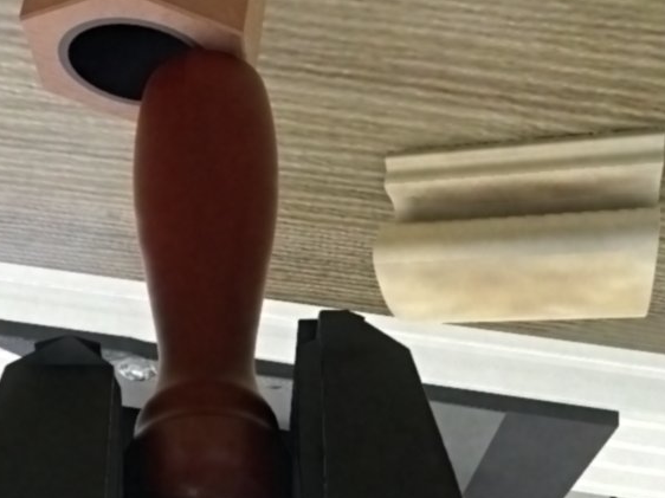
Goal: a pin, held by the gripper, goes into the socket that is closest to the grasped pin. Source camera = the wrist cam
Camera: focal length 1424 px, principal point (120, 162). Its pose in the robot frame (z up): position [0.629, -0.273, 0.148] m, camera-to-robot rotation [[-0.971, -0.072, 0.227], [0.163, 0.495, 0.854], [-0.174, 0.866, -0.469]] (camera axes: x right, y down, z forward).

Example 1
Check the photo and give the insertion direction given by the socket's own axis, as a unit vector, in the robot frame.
[0.00, 0.00, -1.00]
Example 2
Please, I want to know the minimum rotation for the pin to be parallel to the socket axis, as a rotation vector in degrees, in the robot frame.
[-19, 10, 0]
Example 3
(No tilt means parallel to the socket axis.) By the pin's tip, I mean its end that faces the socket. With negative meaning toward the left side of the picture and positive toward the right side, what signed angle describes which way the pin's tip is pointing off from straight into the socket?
-6°
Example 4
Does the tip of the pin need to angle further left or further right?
Further right
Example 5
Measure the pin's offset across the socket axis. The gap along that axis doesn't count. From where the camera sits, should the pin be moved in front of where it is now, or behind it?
behind
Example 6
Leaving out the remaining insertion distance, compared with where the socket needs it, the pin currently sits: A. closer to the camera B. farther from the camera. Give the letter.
A
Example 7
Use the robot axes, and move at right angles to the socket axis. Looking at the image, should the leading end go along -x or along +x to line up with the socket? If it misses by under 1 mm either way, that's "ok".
+x
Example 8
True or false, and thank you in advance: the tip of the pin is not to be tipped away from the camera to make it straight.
True
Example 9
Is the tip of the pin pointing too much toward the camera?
No
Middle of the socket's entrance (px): (136, 64)
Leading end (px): (205, 95)
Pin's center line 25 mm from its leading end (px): (205, 222)
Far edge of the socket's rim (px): (131, 99)
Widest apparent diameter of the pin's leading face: 124 px
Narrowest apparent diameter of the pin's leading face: 96 px
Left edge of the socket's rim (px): (67, 51)
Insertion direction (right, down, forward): [0.17, -0.87, 0.47]
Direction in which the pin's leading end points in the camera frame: [0.04, -0.66, 0.75]
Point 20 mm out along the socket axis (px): (111, 190)
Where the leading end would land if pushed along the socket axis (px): (209, 72)
